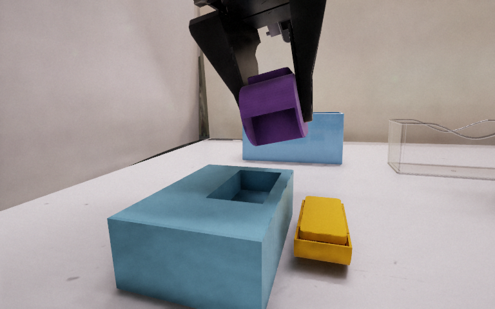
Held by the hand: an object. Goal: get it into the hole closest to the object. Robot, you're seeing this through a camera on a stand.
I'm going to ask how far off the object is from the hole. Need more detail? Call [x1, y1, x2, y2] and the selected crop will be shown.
[120, 50, 350, 280]
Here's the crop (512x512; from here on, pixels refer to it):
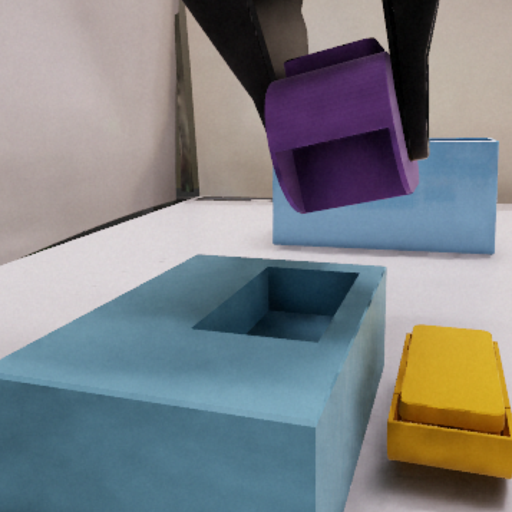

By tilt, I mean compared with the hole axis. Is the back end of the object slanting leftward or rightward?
It slants leftward.

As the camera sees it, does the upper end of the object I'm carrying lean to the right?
No

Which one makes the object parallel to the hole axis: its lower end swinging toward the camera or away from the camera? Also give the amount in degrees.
4 degrees away

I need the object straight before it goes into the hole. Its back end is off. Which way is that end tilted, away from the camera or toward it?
Away from the camera.

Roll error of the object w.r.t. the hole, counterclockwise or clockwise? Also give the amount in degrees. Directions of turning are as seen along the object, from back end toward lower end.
0 degrees

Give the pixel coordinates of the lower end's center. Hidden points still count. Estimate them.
(363, 197)

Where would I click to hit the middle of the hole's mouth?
(287, 296)

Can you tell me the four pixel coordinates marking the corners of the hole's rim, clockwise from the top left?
(190, 328), (267, 266), (359, 272), (318, 342)

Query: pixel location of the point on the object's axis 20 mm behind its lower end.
(350, 132)

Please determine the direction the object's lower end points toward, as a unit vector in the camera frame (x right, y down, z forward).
[0.21, 0.97, 0.12]

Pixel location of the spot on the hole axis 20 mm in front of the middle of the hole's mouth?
(287, 236)

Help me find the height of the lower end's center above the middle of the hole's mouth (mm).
32.4

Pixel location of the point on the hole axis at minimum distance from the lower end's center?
(286, 197)

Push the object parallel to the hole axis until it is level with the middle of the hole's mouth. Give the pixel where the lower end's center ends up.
(361, 299)

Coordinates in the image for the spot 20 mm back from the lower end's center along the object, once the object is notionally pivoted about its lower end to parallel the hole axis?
(364, 131)
